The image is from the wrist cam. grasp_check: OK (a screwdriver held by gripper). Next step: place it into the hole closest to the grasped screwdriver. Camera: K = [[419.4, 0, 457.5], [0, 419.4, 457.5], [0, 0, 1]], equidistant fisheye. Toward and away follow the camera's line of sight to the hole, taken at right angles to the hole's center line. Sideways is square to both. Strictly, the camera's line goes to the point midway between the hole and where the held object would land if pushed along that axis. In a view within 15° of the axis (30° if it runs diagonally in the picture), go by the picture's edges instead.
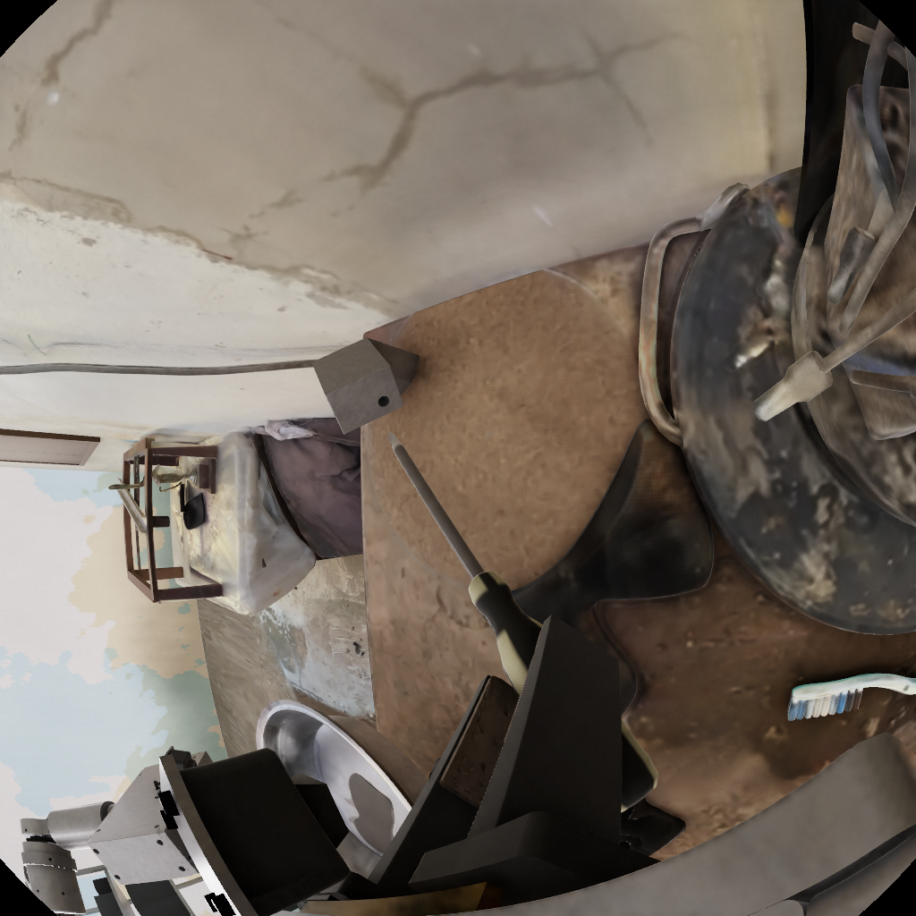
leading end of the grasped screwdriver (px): (389, 433)
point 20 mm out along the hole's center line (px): (395, 419)
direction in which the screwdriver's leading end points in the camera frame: [-0.45, -0.59, 0.67]
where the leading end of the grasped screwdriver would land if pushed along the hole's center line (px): (373, 408)
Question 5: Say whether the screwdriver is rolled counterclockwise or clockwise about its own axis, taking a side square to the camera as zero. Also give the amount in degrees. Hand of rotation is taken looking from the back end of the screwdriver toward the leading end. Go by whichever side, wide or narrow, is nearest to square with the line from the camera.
Hard to tell from this view: probably between 21 degrees clockwise and 8 degrees counterclockwise. A closer look or another angle would help.
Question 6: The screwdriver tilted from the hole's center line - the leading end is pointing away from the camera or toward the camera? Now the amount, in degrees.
3 degrees toward
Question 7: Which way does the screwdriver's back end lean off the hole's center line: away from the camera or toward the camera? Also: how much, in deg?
3 degrees away
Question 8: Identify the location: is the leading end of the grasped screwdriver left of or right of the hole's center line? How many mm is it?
6.6 mm left
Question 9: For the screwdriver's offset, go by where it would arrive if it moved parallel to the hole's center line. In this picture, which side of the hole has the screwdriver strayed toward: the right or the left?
It has strayed toward the left.
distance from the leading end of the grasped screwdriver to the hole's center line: 6.6 mm
